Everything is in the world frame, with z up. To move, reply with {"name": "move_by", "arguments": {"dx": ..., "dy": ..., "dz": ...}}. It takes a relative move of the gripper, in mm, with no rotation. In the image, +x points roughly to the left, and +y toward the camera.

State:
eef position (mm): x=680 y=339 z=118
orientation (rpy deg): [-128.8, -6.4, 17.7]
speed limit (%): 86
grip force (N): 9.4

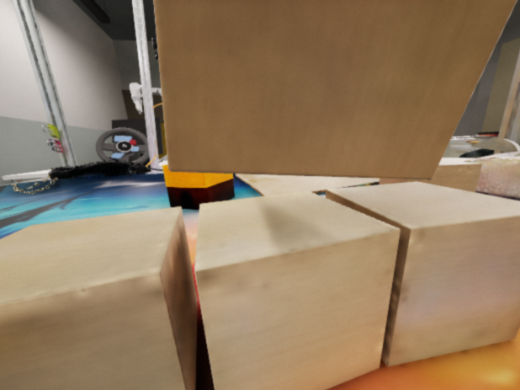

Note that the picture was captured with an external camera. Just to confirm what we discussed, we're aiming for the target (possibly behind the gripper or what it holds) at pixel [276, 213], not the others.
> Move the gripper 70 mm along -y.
{"name": "move_by", "arguments": {"dx": 0, "dy": -70, "dz": 0}}
